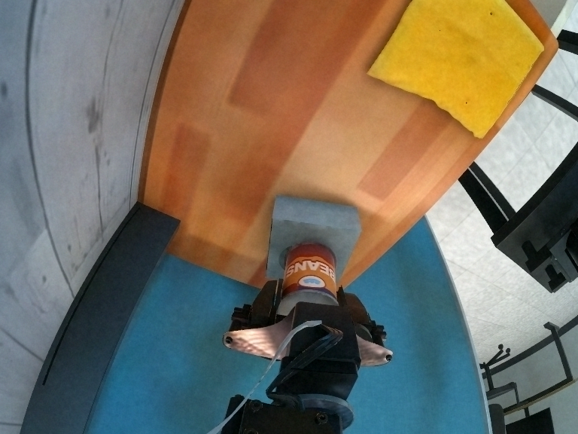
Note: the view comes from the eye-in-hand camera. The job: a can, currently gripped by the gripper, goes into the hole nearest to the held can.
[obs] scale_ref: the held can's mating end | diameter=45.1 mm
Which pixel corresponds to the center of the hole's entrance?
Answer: [304, 261]

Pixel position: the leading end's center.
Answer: [310, 262]

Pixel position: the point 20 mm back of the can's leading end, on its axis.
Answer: [309, 277]

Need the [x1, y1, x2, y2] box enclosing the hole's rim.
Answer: [278, 243, 329, 276]

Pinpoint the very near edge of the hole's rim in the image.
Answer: [304, 243]

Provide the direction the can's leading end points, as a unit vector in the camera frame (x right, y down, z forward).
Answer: [0.09, -0.50, 0.86]

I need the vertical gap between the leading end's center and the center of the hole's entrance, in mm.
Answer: 4.9

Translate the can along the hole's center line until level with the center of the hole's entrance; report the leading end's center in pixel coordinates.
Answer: [310, 257]

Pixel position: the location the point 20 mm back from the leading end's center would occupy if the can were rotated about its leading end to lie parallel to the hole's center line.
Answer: [309, 280]

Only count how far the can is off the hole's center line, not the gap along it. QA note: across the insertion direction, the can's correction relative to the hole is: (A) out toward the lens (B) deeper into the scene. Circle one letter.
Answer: B

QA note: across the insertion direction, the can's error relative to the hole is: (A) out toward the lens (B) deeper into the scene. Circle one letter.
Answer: A

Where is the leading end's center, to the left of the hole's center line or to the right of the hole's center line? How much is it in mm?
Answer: 5.5 mm right

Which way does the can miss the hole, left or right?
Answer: right

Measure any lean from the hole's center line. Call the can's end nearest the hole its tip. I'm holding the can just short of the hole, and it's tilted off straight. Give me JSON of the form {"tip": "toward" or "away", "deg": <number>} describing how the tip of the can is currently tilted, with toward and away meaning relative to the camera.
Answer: {"tip": "away", "deg": 11}

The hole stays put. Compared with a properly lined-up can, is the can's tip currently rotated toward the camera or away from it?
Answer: The tip is rotated 11° away from the camera.

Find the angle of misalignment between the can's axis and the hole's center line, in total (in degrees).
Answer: 11
